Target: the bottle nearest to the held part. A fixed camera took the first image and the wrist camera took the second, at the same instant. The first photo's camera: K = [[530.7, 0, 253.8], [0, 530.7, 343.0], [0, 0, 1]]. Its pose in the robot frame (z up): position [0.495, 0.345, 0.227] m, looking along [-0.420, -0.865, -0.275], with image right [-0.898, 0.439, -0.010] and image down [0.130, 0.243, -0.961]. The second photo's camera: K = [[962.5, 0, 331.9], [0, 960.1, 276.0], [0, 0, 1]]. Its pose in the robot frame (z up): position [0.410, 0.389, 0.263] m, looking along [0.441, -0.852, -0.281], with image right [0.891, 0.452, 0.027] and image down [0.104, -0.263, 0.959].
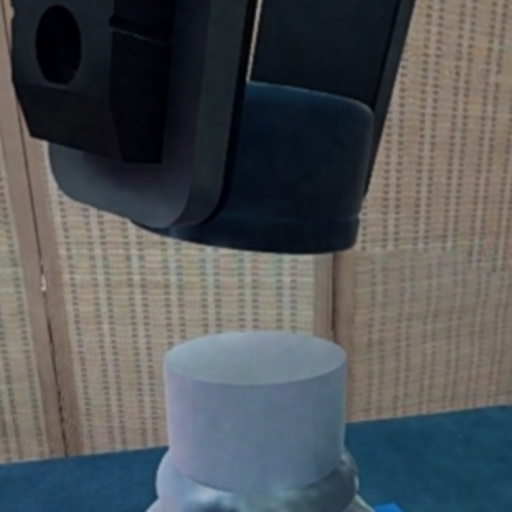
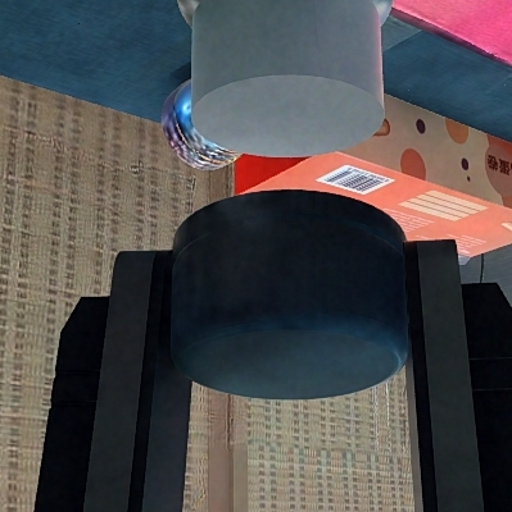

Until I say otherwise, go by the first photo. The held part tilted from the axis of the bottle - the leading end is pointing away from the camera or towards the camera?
away
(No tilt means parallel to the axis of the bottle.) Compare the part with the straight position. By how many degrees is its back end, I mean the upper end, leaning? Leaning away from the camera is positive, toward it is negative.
-4.8°
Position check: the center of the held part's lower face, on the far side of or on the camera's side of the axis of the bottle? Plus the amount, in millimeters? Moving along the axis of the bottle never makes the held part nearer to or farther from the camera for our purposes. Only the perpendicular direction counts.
far side, 1.1 mm
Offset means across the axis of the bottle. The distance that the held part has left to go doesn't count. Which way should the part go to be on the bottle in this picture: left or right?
right
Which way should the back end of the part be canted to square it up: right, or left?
It should be canted left.
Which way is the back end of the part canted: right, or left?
It's canted right.
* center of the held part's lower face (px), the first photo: x=243, y=230
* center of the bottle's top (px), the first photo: x=254, y=352
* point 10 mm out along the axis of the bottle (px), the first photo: x=253, y=286
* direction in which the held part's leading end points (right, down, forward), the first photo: [-0.12, 0.93, 0.35]
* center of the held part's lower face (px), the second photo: x=290, y=245
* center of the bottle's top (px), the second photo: x=288, y=121
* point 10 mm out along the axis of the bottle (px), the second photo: x=289, y=187
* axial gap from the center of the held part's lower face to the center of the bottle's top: 17.8 mm
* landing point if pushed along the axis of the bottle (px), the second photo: x=288, y=126
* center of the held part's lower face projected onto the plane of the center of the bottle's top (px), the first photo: x=245, y=350
